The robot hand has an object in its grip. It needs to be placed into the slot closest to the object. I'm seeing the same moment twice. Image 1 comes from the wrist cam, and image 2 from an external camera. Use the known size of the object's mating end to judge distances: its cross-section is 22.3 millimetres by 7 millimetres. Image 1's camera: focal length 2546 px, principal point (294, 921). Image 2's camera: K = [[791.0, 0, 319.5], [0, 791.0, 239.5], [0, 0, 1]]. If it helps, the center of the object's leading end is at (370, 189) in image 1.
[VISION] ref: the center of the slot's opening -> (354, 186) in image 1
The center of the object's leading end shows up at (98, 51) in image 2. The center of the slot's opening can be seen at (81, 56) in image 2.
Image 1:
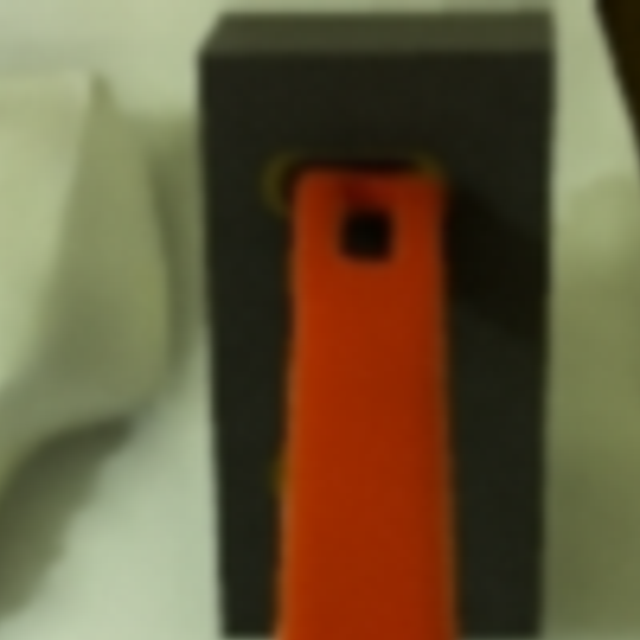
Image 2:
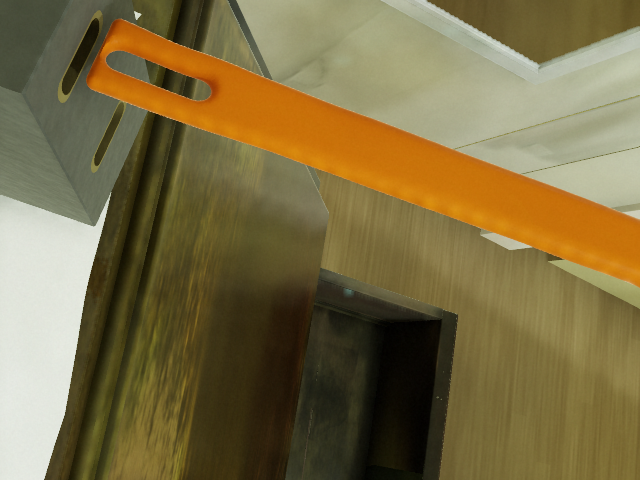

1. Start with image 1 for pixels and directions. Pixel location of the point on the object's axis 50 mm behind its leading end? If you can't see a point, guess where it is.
(368, 339)
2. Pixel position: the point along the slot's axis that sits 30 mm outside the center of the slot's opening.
(341, 236)
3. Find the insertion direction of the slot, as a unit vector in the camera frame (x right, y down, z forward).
[0.08, -0.49, 0.87]
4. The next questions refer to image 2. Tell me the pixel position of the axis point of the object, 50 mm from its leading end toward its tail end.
(275, 119)
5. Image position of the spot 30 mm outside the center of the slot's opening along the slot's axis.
(188, 92)
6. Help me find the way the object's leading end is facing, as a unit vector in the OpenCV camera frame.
[-0.93, -0.33, -0.17]
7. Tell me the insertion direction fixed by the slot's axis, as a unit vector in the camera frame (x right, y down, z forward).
[-0.95, -0.32, 0.01]
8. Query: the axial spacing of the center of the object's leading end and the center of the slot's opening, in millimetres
3.8 mm
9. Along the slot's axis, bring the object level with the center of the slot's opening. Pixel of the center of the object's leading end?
(85, 47)
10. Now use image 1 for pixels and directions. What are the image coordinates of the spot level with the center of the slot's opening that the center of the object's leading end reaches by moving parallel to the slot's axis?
(372, 183)
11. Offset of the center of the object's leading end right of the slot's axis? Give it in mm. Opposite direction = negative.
2.7
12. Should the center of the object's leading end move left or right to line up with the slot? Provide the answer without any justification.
left
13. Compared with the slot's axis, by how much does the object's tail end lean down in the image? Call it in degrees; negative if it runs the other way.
10
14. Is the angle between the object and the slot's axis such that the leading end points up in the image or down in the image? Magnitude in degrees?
up, 10 degrees
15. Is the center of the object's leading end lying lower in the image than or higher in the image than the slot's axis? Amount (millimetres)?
higher, 0.5 mm
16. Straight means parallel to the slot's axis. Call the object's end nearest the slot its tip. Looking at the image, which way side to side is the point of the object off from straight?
Left
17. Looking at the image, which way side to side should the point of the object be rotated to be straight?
Right
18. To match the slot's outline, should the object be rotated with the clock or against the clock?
against
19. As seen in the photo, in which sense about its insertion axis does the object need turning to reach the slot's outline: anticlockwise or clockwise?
anticlockwise
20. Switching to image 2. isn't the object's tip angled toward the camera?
yes
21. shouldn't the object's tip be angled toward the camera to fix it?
no
